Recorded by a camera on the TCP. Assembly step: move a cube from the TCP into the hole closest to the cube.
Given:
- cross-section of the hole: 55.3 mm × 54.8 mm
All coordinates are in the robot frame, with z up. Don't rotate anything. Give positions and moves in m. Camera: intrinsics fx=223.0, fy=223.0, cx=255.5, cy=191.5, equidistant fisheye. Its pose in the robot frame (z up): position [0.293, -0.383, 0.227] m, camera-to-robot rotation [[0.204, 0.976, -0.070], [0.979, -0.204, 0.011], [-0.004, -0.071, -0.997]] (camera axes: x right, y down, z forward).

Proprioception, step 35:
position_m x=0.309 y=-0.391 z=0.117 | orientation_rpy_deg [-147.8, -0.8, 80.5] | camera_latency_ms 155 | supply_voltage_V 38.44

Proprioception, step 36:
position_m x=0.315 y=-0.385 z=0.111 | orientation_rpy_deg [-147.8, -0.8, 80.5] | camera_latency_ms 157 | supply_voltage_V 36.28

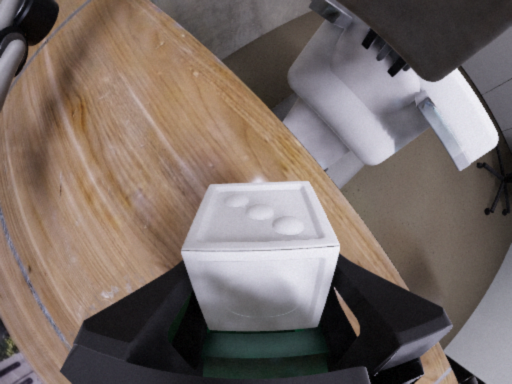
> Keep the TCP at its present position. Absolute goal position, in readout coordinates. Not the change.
x=0.315 y=-0.385 z=0.111

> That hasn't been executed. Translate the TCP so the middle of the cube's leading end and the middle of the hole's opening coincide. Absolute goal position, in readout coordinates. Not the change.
x=0.317 y=-0.393 z=0.109
